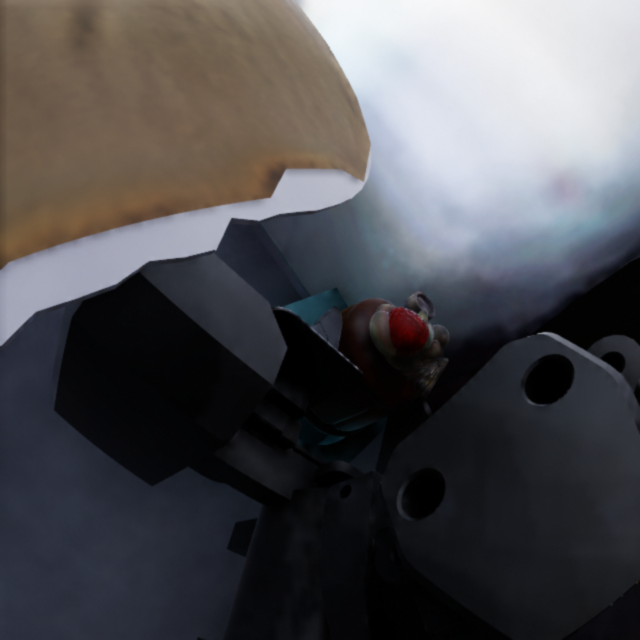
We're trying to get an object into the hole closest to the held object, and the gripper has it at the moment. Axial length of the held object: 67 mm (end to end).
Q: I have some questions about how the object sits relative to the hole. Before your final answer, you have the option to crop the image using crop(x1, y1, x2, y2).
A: crop(250, 210, 510, 470)
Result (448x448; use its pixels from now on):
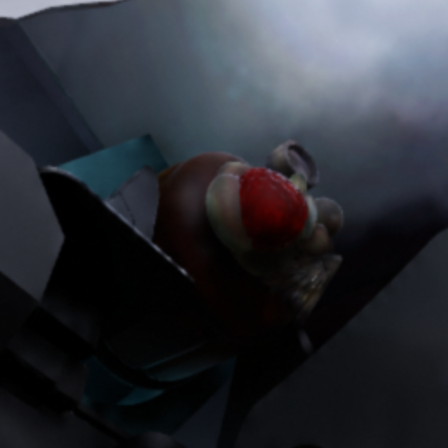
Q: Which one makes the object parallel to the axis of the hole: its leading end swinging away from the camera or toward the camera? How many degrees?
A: away, 4°
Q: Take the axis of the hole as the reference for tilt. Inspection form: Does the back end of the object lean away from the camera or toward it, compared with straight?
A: The back end leans 4° away from the camera.
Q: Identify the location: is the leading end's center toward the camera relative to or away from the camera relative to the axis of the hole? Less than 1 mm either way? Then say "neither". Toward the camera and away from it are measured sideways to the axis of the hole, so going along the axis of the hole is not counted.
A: away
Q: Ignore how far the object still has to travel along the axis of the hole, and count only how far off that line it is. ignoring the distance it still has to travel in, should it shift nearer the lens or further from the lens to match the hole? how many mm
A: nearer the lens, 7.0 mm
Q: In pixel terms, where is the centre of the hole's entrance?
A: [117, 300]
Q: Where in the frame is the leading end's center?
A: [142, 291]
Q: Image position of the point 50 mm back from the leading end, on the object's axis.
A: [269, 230]
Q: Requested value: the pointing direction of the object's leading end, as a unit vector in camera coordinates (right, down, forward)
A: [-0.63, 0.43, 0.65]
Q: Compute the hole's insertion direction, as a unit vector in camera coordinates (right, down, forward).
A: [-0.58, 0.42, 0.70]
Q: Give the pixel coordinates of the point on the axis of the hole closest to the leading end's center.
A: [125, 297]
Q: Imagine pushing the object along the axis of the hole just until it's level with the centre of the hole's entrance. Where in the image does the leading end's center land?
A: [134, 295]
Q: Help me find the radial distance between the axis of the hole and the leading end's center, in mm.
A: 7.0 mm
